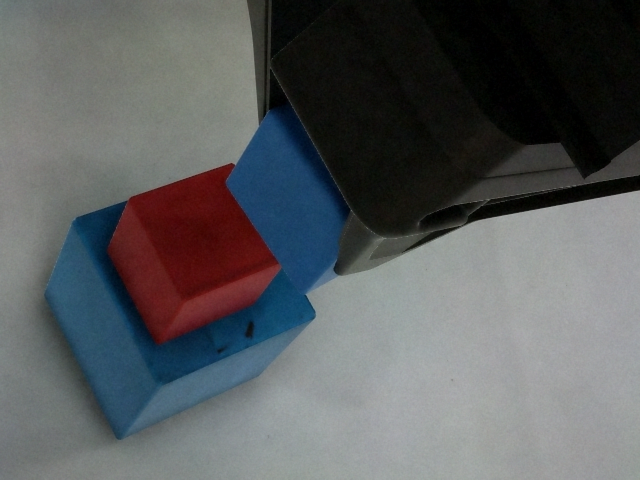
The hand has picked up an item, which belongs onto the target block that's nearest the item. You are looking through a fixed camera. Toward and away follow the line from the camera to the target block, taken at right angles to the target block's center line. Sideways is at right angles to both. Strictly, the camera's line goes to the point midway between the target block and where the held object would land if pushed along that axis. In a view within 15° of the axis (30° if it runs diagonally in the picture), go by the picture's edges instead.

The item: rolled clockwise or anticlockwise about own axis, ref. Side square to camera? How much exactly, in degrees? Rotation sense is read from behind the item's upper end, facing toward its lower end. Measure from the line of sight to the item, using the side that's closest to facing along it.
Clockwise, 20°
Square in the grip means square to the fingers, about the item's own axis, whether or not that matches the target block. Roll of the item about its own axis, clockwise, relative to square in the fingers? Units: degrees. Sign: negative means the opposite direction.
-7
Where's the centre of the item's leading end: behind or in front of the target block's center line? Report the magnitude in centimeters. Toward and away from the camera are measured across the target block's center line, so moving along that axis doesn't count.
In front, 0.08 cm
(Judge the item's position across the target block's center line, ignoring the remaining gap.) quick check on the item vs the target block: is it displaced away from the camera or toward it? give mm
toward the camera, 0.8 mm
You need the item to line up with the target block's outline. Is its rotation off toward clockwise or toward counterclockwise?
It's off toward counterclockwise.
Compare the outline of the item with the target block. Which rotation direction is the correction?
Clockwise
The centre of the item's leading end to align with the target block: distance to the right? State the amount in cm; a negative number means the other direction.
-1.71
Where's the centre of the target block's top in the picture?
(210, 227)
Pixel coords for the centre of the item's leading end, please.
(313, 213)
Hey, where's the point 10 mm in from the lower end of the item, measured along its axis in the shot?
(331, 191)
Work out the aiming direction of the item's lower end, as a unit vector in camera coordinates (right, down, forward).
[-0.37, 0.43, 0.82]
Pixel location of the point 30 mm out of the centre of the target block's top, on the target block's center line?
(249, 165)
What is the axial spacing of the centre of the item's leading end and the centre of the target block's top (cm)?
3.02 cm
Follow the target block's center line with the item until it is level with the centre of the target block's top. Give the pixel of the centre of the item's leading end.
(268, 271)
